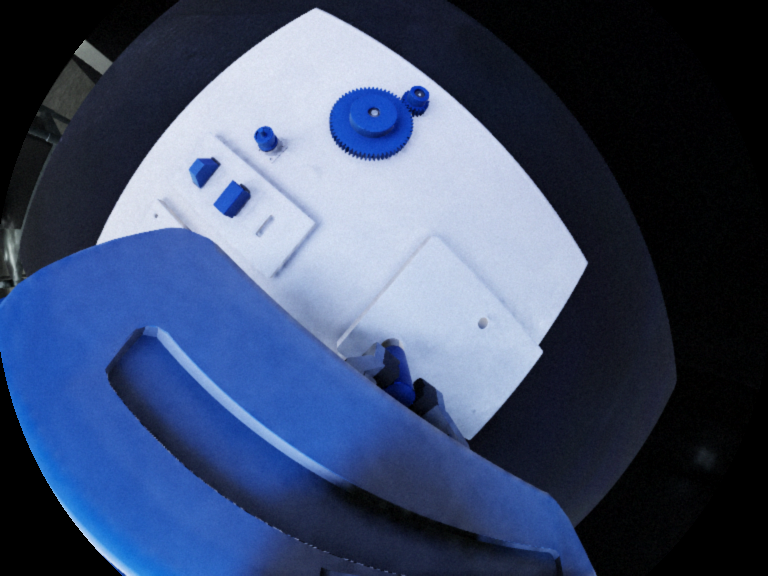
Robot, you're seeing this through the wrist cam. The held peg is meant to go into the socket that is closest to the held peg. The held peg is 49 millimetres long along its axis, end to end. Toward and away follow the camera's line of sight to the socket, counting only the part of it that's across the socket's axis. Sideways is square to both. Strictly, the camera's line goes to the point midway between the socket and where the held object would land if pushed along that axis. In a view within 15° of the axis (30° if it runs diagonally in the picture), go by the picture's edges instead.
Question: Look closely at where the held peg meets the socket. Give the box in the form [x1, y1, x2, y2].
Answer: [340, 300, 440, 400]
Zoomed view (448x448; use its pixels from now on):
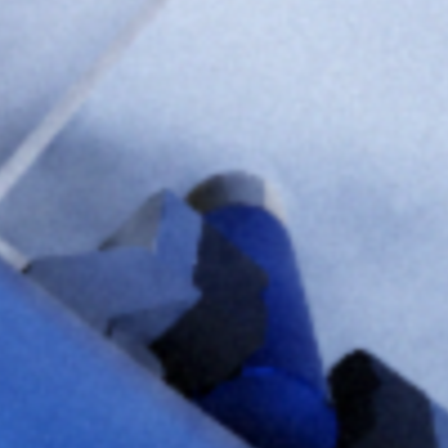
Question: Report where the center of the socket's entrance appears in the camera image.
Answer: [231, 224]
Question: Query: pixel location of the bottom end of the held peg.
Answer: [237, 254]
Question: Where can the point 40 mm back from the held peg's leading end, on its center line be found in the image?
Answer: [255, 393]
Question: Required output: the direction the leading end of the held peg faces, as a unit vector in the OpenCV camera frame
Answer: [-0.02, -0.13, 0.99]
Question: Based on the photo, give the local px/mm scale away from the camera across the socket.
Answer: 5.9
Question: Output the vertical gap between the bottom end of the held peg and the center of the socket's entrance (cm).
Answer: 2.2 cm
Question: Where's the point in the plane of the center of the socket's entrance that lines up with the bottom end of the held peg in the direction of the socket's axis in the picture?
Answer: [208, 206]
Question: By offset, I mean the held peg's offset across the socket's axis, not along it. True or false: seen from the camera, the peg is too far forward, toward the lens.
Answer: True
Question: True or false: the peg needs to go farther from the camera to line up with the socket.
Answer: True
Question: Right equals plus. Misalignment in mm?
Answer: -2 mm
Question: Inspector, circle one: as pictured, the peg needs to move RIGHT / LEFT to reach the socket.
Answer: Right
